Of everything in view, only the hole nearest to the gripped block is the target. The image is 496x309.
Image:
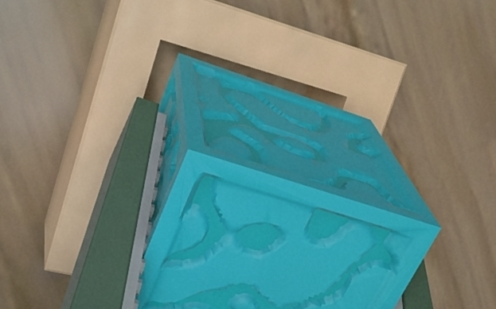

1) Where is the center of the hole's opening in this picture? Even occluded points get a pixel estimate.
(227, 164)

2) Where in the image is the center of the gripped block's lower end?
(239, 175)

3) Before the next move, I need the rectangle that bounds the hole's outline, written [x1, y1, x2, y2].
[102, 39, 347, 273]

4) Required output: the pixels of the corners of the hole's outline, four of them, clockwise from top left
(160, 39), (347, 96), (285, 273), (102, 235)

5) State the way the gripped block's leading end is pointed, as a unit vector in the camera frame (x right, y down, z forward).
[-0.12, -0.45, 0.88]

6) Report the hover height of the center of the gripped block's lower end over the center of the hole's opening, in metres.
0.011

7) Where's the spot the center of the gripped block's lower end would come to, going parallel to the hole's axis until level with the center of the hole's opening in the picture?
(228, 163)

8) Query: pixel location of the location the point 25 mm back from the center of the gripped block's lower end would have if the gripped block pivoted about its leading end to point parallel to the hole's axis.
(267, 207)

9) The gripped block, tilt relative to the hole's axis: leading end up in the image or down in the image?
up

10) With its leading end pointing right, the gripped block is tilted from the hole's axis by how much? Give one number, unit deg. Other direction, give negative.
7.9

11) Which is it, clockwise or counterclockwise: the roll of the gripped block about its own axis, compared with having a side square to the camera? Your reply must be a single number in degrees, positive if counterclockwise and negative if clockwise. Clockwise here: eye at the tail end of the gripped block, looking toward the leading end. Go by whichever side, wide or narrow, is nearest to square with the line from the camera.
-33.0

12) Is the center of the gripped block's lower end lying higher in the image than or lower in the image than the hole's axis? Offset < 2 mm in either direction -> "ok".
ok

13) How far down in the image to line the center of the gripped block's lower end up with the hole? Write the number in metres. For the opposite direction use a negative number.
0.000

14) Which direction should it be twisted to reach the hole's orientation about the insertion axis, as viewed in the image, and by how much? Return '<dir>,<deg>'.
counterclockwise,1.7

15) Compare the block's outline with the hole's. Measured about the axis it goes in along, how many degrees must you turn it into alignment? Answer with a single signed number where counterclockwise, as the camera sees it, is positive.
+1.7 degrees

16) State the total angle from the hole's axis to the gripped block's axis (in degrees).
14.0
